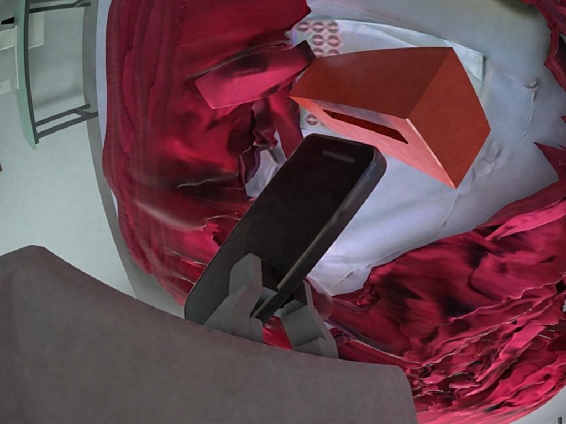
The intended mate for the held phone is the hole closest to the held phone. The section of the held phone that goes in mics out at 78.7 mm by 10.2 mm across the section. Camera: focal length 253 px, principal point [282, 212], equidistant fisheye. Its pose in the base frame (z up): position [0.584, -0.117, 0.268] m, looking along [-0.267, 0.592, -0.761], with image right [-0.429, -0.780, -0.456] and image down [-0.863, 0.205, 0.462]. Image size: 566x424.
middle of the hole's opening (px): [357, 122]
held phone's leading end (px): [343, 141]
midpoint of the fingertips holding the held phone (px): [271, 272]
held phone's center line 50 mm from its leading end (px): [291, 209]
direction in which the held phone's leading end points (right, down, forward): [0.60, -0.79, -0.07]
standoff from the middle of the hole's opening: 14.4 mm
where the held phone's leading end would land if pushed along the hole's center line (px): [357, 122]
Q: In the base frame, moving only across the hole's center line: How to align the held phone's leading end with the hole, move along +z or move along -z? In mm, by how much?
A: Unclear from this view: somewhere between 2.0 mm -z and 10.0 mm +z. A closer look or another angle would help.
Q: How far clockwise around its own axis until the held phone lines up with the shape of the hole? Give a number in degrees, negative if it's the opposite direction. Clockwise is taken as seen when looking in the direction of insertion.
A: 1
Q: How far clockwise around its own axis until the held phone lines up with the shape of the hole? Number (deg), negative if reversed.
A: 1
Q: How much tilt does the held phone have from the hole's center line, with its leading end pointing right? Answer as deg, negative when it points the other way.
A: 2
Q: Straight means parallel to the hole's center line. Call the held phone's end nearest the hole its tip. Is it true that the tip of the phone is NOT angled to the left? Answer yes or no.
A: yes
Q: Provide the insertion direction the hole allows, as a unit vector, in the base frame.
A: [0.50, -0.74, -0.45]
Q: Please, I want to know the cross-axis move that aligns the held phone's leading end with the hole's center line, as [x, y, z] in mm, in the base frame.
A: [0.0, 0.1, -0.2]
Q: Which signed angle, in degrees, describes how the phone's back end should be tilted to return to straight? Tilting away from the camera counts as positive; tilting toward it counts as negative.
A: +9°
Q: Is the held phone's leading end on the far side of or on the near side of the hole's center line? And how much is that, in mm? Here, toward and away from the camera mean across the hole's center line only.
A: Hard to tell from this view: somewhere between 7.0 mm to the near side and 5.0 mm to the far side. I'd look again from closer, or from another side.
